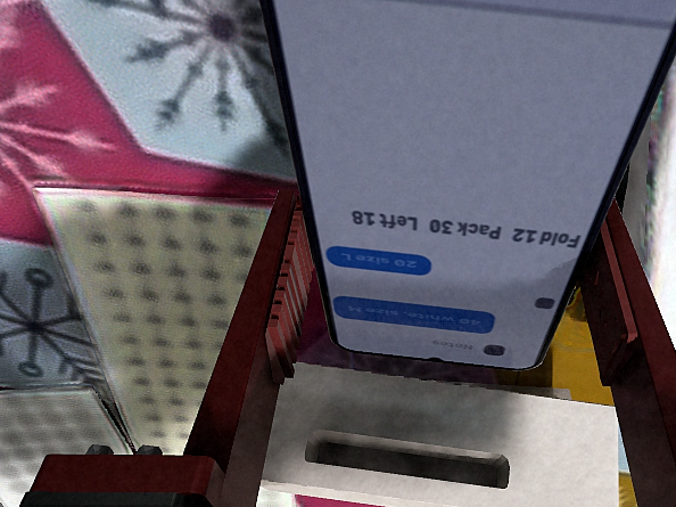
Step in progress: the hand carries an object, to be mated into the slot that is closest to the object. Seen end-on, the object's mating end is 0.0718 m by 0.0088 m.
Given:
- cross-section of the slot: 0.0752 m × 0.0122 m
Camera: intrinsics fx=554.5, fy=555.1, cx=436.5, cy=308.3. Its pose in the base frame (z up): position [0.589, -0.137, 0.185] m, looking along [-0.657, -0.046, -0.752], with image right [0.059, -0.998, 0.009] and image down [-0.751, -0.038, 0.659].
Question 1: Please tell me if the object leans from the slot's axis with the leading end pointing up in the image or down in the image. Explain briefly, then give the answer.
Leading end at (435, 353)
50 mm back along its center line: (444, 263)
If it were straight, that would be at (445, 293)
The difference has a component of 31.3 px up in the image
At about 3.35 px/mm, that's 31.3 / 3.35 = 9.3 mm
Its tail end leans asin(9.3 / 50) = 11° that way, so its leading end points down in the image
=> down
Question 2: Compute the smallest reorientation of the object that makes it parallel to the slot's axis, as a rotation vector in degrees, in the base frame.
[0, -11, 0]
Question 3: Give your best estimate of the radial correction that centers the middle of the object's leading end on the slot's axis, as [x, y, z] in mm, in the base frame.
[-13.7, 8.0, 28.7]
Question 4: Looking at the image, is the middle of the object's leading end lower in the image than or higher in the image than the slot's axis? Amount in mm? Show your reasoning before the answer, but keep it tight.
Leading end at (435, 353), slot at (408, 458)
Gap along the axis ≈ 26.2 mm
Pushed straight in, it lands at (431, 375)
Its miss has a component of 83.4 px up in the image
Scale that way ≈ 2.63 px/mm
Offset = 83.4 / 2.63 = 31.7 mm
=> higher, 31.7 mm
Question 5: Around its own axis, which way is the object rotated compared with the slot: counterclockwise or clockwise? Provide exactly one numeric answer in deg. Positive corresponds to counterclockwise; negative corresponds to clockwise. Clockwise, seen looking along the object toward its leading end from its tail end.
1
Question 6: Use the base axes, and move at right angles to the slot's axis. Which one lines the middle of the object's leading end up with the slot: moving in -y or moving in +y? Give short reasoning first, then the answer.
Move right ≈ -8.5 mm, along [0.01, -1.00, -0.02]
Move down in the image ≈ 31.7 mm, along [-0.43, -0.02, 0.90]
y: -8.5 × -1.0 + 31.7 × -0.02 = 7.9 mm
=> +y
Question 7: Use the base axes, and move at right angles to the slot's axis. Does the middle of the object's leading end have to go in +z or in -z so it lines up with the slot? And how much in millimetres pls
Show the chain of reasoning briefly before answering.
Move right ≈ -8.5 mm, along [0.01, -1.00, -0.02]
Move down in the image ≈ 31.7 mm, along [-0.43, -0.02, 0.90]
z: -8.5 × -0.02 + 31.7 × 0.9 = 28.7 mm
=> +z, 28.7 mm
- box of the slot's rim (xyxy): [304, 430, 509, 487]
